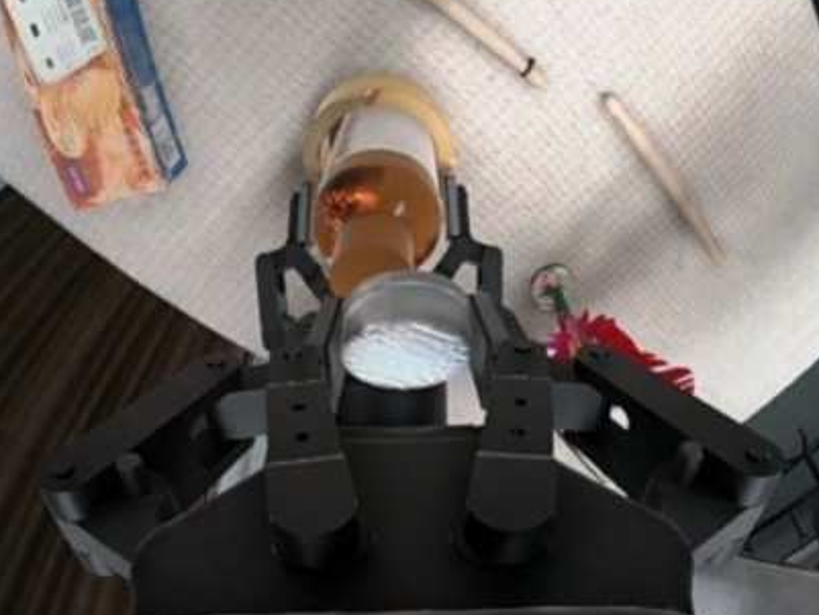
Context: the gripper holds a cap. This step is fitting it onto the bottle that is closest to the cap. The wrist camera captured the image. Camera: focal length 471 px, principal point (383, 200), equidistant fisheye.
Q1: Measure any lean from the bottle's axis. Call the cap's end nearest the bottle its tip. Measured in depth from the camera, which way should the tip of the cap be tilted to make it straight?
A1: Away from the camera
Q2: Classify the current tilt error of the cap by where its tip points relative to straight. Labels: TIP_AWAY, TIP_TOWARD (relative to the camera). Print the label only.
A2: TIP_TOWARD
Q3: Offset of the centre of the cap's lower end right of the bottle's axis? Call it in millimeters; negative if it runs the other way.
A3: 12.7
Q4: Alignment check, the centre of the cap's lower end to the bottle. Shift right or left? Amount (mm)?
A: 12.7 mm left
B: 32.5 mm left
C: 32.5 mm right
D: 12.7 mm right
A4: A
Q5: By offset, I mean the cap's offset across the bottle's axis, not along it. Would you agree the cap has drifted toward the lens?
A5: Yes
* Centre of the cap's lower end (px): (406, 310)
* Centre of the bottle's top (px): (371, 280)
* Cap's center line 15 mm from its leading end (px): (407, 349)
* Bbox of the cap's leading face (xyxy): [343, 269, 468, 344]
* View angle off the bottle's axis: 37°
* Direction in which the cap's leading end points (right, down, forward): [0.01, -0.64, 0.77]
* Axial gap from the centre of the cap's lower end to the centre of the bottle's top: 34.0 mm
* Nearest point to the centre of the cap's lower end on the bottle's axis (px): (368, 339)
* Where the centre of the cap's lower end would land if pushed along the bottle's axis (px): (403, 252)
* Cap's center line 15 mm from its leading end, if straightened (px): (408, 342)
